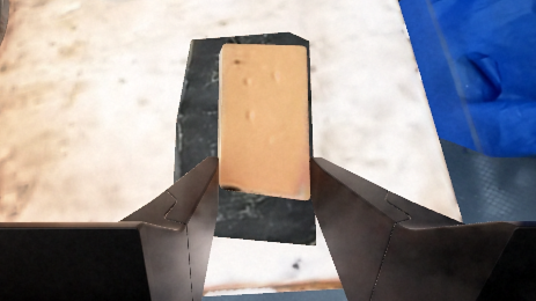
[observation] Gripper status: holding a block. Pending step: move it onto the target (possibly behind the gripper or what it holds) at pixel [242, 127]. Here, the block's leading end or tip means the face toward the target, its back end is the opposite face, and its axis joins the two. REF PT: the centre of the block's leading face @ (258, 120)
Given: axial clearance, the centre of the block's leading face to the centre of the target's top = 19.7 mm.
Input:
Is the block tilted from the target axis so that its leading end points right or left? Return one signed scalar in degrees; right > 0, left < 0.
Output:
-9

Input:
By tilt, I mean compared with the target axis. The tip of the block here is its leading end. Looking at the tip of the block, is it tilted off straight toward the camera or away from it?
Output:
Away

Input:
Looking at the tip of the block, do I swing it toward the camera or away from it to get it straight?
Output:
Toward

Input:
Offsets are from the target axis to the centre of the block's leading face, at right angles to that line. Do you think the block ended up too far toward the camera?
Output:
Yes

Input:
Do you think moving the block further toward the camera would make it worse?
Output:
Yes

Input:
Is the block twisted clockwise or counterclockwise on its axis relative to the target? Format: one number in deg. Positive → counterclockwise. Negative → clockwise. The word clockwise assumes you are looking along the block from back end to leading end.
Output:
+1

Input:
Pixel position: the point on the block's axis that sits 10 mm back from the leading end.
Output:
(262, 113)

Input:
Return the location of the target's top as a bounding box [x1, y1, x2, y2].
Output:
[165, 30, 317, 245]

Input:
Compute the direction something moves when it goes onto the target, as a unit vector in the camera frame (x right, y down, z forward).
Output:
[0.11, 0.25, 0.96]

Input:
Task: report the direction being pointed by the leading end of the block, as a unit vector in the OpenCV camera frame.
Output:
[-0.06, 0.16, 0.99]

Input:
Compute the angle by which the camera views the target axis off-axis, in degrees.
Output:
20 degrees

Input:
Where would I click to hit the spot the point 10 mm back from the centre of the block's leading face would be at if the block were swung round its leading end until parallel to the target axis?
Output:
(257, 111)

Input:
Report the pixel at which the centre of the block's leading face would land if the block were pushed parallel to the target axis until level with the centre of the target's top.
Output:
(259, 134)
